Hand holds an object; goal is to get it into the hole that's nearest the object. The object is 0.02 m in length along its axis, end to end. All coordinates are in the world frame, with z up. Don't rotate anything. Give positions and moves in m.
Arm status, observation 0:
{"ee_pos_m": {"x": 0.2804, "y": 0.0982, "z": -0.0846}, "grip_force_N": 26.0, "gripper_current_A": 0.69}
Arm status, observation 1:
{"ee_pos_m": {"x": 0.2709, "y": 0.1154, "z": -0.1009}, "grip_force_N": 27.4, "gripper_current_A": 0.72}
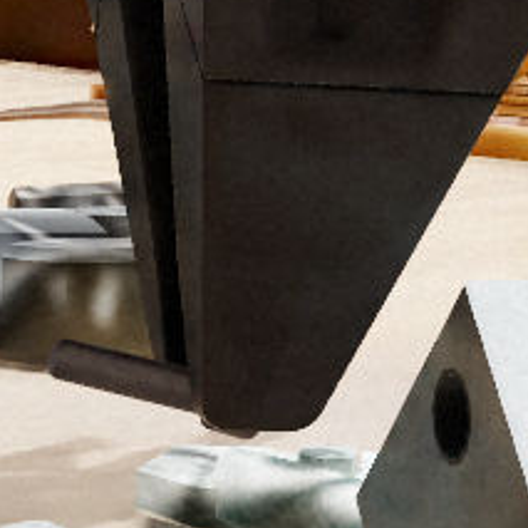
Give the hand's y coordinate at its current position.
0.1154
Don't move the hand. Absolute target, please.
{"x": 0.2709, "y": 0.1154, "z": -0.1009}
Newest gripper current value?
0.72 A
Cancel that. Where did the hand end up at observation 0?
{"x": 0.2804, "y": 0.0982, "z": -0.0846}
